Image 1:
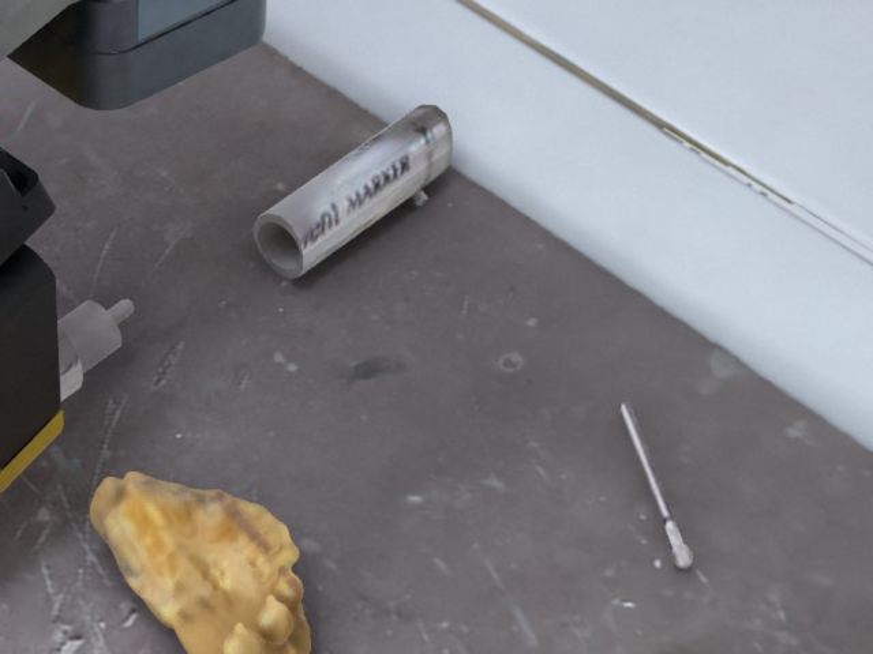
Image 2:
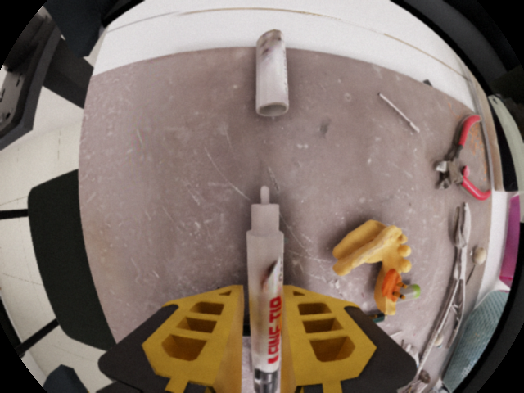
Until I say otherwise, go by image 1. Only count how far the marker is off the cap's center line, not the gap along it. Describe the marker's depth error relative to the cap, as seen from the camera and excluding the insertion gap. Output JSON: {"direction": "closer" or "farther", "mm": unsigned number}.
{"direction": "closer", "mm": 3.4}
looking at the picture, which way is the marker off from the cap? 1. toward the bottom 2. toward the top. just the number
2
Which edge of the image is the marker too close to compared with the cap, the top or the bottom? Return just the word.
top
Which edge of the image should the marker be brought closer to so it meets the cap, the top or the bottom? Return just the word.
bottom
